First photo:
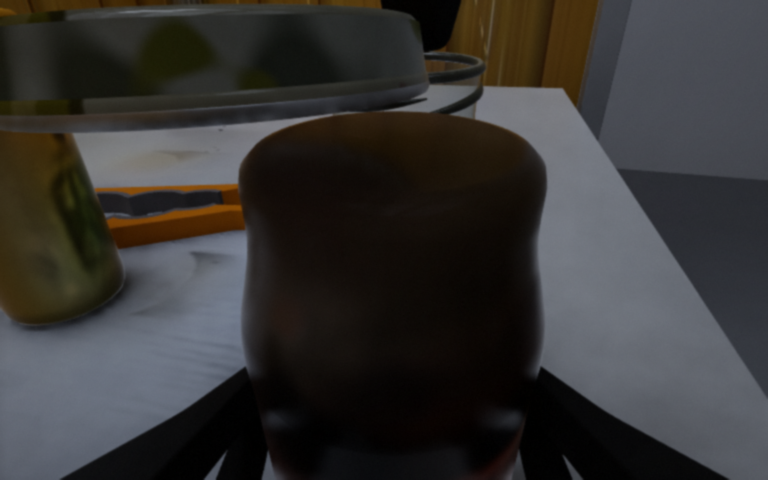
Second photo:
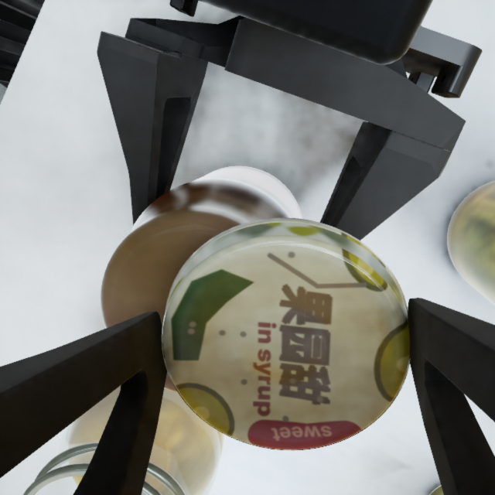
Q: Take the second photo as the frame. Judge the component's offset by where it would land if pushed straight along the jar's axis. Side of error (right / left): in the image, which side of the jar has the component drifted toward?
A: Right

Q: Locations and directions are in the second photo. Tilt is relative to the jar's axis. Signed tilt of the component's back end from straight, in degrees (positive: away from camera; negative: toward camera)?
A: +7°

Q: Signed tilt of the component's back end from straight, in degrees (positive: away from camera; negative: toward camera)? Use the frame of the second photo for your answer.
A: +7°

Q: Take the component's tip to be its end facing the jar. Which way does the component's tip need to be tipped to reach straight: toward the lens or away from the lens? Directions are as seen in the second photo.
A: Away from the lens, by 7°.
